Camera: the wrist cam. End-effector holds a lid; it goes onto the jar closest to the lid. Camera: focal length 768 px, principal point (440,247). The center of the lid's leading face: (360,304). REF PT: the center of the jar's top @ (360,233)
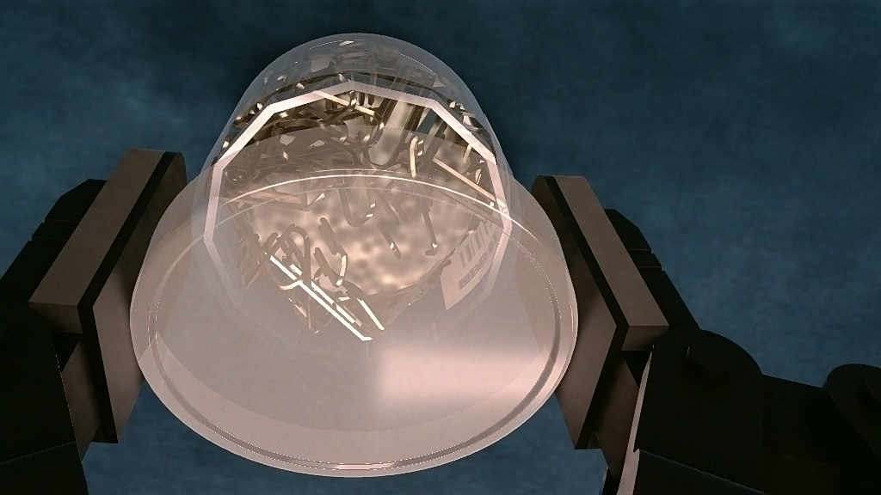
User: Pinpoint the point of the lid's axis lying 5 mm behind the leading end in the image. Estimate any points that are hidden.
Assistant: (360,330)
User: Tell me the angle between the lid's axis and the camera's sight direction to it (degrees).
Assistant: 44 degrees
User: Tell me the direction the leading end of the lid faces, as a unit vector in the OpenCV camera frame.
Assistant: [-0.07, -0.64, 0.77]
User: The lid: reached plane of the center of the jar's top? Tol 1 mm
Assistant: No
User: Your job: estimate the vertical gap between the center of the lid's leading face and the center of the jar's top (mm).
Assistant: 23.7 mm
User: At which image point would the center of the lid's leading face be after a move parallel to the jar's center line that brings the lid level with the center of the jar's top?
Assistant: (361,233)
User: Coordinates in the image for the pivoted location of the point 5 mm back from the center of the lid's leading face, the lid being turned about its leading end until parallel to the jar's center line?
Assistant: (360,323)
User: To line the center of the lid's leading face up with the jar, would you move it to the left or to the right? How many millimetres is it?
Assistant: Left, 0.2 mm
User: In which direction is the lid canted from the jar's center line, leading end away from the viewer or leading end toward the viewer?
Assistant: Toward
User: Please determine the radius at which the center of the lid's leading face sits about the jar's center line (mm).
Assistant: 0.2 mm
